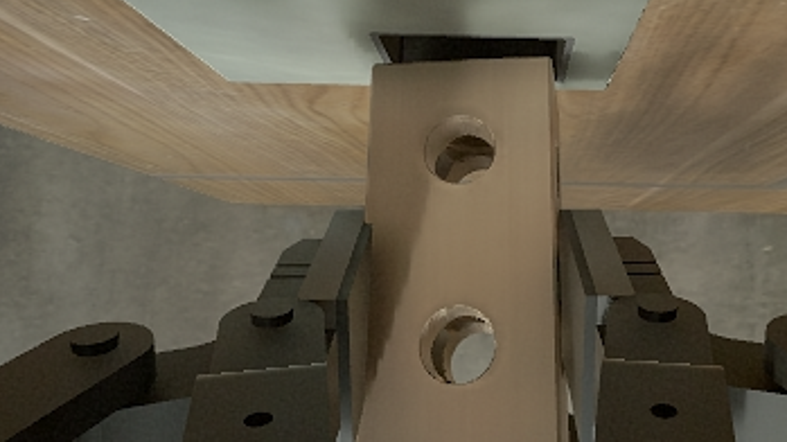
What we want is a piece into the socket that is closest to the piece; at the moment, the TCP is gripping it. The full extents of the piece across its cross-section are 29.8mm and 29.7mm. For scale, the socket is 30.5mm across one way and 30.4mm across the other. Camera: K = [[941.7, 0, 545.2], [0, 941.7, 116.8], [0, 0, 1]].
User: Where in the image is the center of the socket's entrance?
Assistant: (475, 60)

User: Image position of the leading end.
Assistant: (472, 92)

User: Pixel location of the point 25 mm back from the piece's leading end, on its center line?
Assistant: (471, 229)

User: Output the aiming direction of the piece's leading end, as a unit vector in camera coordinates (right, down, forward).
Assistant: [-0.02, -0.94, 0.35]

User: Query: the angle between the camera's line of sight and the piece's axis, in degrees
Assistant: 68

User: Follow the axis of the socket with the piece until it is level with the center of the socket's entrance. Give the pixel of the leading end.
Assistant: (473, 63)

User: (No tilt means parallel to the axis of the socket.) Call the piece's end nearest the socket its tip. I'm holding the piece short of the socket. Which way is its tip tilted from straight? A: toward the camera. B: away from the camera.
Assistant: B

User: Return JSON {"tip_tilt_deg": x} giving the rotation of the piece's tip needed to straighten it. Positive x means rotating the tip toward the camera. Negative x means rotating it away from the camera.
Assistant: {"tip_tilt_deg": 10}

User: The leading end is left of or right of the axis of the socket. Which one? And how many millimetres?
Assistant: 0.4 mm left

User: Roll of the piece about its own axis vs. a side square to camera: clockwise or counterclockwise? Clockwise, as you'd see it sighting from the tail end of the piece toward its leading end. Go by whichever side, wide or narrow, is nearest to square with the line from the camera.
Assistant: Counterclockwise

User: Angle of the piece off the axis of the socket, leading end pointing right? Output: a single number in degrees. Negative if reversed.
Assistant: -1

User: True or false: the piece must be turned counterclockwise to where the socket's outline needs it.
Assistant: False

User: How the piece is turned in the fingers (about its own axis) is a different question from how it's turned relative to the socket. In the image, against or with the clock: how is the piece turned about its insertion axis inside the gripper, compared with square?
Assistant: against the clock

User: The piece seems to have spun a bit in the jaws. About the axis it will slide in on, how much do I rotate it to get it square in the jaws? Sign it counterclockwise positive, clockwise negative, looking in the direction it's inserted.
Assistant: -8°
